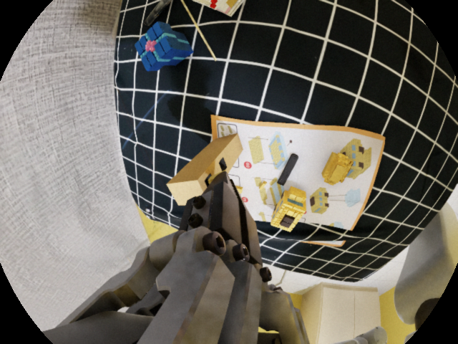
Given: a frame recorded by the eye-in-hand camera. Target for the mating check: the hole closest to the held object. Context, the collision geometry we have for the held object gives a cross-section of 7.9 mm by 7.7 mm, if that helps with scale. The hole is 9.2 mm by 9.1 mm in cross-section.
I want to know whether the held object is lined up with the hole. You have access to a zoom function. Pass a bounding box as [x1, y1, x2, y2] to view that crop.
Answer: [170, 120, 270, 220]
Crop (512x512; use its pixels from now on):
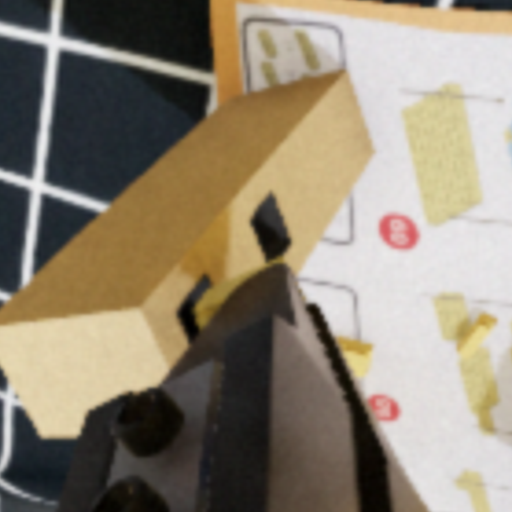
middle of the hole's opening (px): (204, 321)
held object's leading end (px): (213, 326)
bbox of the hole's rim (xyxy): [177, 275, 230, 369]
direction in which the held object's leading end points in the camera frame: [-0.85, 0.36, 0.37]
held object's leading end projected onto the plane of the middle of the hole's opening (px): (192, 328)
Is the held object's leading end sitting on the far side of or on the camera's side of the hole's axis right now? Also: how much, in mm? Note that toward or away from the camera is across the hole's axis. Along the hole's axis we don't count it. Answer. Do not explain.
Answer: 3.1 mm to the camera's side
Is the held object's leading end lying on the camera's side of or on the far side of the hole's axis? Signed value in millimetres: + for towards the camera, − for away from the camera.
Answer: +3.1
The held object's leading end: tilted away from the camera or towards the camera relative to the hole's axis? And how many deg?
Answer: 3 degrees towards
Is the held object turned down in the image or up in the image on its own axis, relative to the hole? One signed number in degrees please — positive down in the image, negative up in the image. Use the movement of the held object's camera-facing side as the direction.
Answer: -3
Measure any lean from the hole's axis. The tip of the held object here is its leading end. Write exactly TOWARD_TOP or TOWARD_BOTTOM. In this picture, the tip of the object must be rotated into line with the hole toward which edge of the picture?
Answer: TOWARD_TOP
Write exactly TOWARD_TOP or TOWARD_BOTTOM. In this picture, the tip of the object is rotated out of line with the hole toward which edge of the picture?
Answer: TOWARD_BOTTOM
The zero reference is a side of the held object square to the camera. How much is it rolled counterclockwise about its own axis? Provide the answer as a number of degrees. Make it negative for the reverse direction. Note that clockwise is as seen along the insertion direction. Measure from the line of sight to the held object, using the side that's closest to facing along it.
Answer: +19
